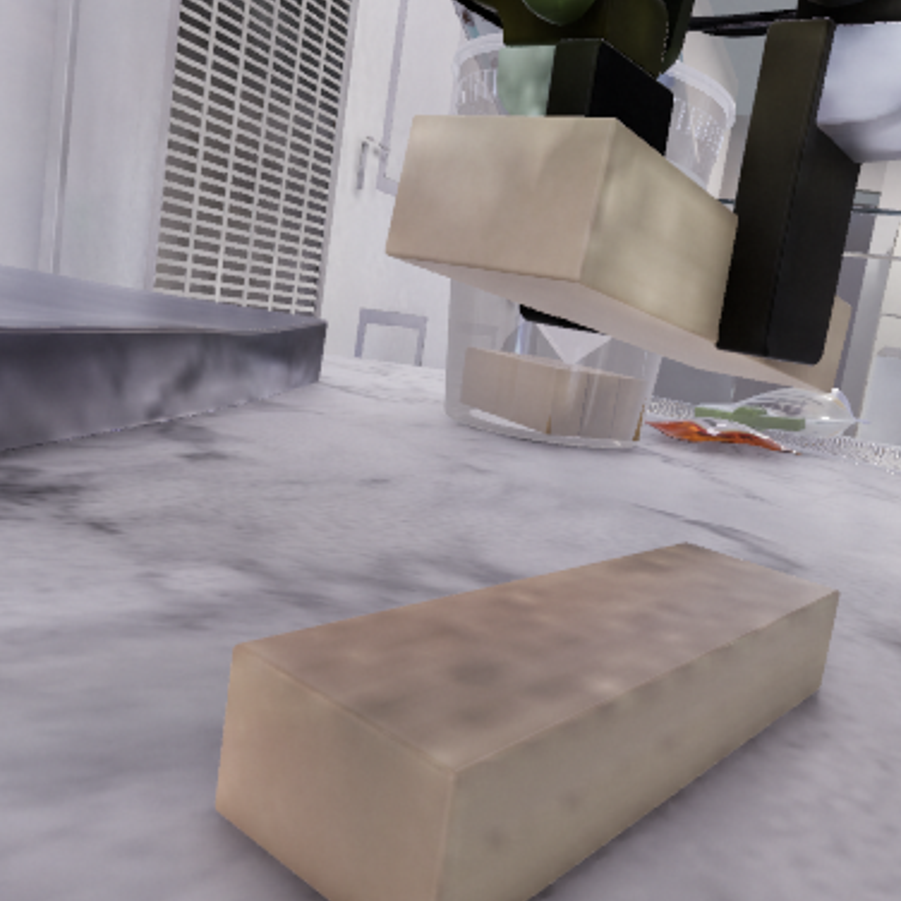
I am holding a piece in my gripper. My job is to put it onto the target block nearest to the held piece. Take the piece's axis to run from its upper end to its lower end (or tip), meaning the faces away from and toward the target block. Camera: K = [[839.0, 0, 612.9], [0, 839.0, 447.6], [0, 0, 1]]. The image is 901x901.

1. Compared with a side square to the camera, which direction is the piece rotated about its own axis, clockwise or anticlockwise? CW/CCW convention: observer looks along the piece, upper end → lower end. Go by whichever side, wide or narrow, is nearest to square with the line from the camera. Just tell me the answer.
clockwise
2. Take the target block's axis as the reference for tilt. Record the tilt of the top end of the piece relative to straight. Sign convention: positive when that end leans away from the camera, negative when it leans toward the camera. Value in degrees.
5°
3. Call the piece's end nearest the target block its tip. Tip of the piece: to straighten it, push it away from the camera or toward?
Away
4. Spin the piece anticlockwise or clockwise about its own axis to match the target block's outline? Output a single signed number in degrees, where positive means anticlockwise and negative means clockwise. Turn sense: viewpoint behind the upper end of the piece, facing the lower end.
-1
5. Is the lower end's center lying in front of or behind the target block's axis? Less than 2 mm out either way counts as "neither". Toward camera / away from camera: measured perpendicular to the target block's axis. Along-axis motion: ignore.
behind
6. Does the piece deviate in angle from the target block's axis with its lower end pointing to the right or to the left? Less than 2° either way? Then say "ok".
left
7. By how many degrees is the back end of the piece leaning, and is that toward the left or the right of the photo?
3°, toward the right.
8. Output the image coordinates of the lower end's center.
(658, 340)
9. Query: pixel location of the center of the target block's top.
(617, 609)
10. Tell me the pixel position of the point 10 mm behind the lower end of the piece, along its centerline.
(675, 266)
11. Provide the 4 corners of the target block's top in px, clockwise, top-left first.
(224, 641), (684, 540), (845, 590), (455, 779)
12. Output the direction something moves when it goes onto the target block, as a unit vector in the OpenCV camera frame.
[-0.17, 0.98, 0.13]
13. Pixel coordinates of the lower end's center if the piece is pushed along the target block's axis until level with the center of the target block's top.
(620, 553)
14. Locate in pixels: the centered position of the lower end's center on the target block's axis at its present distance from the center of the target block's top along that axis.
(665, 341)
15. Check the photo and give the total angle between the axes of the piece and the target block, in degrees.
6
